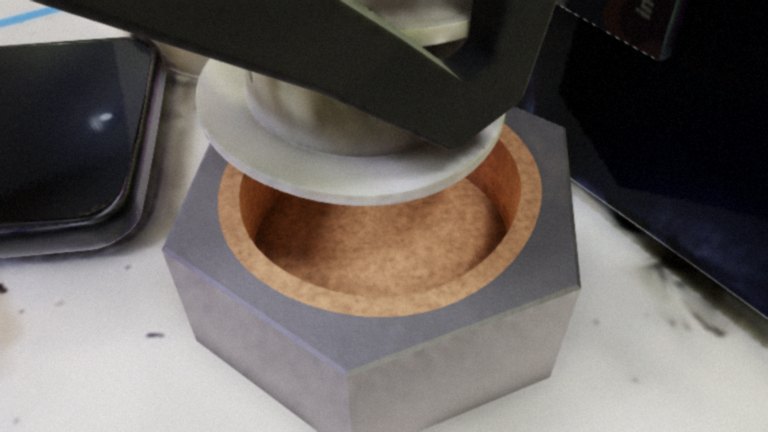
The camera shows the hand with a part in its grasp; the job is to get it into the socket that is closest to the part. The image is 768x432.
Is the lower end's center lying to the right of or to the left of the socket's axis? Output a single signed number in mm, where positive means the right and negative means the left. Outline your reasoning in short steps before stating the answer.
Lower end at (354,98), socket at (380,181)
Gap along the axis ≈ 19.7 mm
Pushed straight in, it lands at (357,173)
Its miss has a component of 22.7 px to the left
Scale that way ≈ 4.75 px/mm
Offset = 22.7 / 4.75 = 4.8 mm
=> -4.8

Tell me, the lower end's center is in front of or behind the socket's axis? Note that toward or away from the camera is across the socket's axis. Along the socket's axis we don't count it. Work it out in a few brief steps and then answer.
Lower end at (354,98), socket at (380,181)
Gap along the axis ≈ 19.7 mm
Pushed straight in, it lands at (357,173)
Its miss has a component of 8.6 px away from the viewer
Scale that way ≈ 3.3 px/mm
Offset = 8.6 / 3.3 = 2.6 mm
=> behind

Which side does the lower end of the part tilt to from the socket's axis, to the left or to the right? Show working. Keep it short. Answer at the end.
Lower end at (354,98)
20 mm back along its center line: (360,2)
If it were straight, that would be at (350,2)
The difference has a component of 10.3 px to the right
At about 5.93 px/mm, that's 10.3 / 5.93 = 1.7 mm
Its upper end leans asin(1.7 / 20) = 5° that way, so its lower end points to the left
=> left

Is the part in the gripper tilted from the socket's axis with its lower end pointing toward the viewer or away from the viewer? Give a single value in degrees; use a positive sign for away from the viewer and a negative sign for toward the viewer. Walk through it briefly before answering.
If it were straight, the part would be seen about 53° from end-on
It's seen about 54° from end-on
Its upper end leans 54 - 53 = 1° away from the viewer, so its lower end points toward the viewer
=> -1
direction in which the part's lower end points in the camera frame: [-0.08, 0.69, 0.72]
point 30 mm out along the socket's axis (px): (379,60)
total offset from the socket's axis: 5.4 mm
